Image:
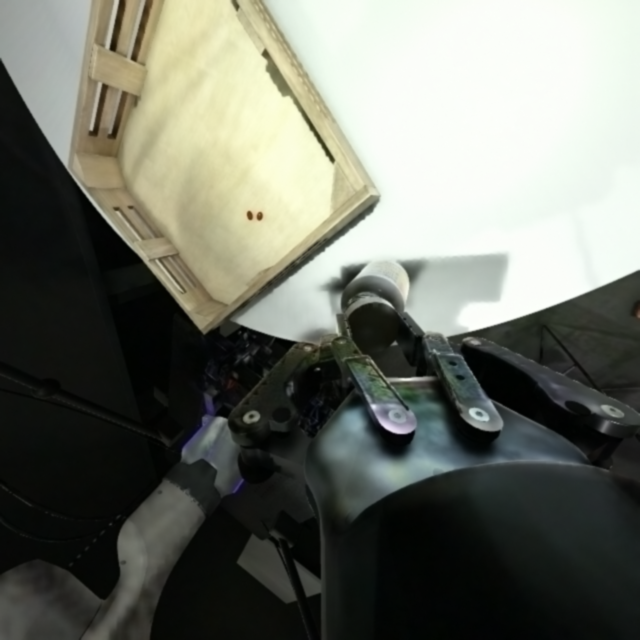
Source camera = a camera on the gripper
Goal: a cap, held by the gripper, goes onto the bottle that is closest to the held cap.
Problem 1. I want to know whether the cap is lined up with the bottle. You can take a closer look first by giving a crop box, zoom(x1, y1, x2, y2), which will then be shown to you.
zoom(330, 270, 430, 370)
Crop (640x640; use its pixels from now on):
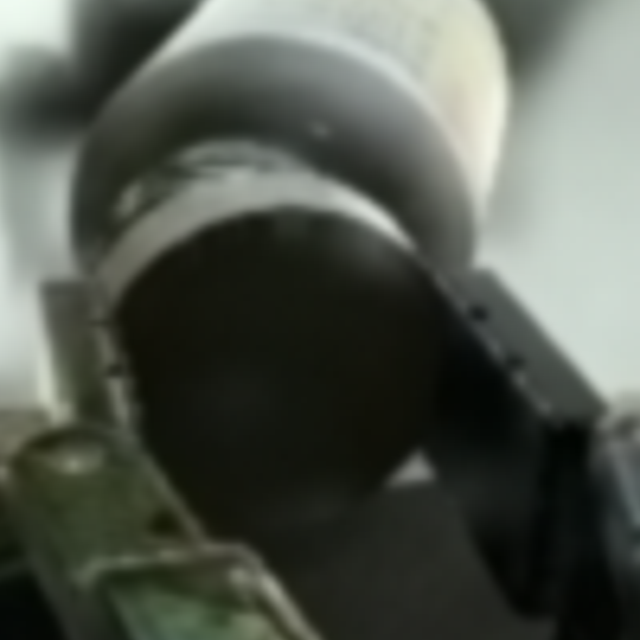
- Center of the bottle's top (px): [217, 316]
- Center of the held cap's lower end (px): [253, 335]
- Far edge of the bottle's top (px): [164, 421]
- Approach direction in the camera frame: [0.39, -0.43, 0.82]
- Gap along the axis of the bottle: 10.5 mm
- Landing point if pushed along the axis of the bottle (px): [271, 297]
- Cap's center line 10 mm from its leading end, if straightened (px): [233, 375]

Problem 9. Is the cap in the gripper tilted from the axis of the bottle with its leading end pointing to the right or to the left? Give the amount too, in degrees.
21 degrees left

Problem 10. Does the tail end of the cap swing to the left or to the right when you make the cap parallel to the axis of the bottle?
Left

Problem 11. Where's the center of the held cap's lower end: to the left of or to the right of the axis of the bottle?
Right

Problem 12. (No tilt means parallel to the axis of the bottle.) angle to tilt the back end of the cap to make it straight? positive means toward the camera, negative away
-11°

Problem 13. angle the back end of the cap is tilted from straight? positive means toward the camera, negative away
+11°

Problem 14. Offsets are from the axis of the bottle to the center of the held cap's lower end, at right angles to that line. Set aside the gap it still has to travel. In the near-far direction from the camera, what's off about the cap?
It's too near the camera.

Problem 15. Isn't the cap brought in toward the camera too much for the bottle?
Yes
